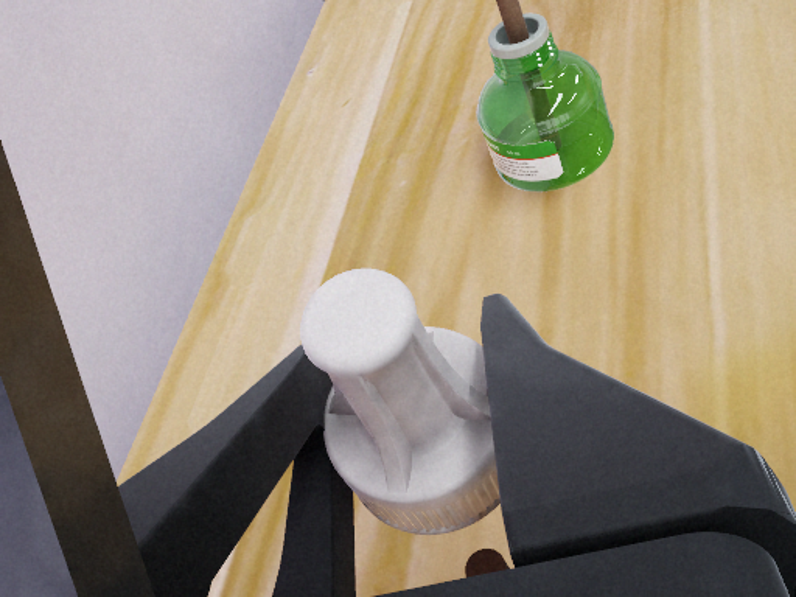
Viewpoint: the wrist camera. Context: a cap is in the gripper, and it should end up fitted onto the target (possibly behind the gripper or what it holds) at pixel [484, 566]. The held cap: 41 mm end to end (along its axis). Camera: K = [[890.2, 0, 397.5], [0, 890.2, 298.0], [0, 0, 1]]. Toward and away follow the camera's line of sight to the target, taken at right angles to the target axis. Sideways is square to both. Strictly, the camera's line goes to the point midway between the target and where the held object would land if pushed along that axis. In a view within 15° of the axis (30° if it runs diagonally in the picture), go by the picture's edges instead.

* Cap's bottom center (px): x=435, y=445
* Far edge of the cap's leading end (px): x=392, y=379
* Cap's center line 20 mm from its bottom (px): x=400, y=389
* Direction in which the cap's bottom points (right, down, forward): [0.28, 0.53, 0.80]
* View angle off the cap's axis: 27.3°
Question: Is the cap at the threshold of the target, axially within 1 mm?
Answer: No
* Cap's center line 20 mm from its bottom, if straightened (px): x=390, y=372
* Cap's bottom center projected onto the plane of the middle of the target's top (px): x=478, y=514
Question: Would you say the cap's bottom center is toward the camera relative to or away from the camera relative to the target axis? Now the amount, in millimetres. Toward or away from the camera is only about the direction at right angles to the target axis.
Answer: 9.3 mm away
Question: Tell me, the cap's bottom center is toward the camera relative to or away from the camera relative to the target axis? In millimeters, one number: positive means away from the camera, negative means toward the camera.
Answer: 9.3
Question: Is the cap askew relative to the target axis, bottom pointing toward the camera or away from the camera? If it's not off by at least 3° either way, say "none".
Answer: Away
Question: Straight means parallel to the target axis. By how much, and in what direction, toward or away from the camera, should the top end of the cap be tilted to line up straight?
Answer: 10.6° away from the camera
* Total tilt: 10.6°
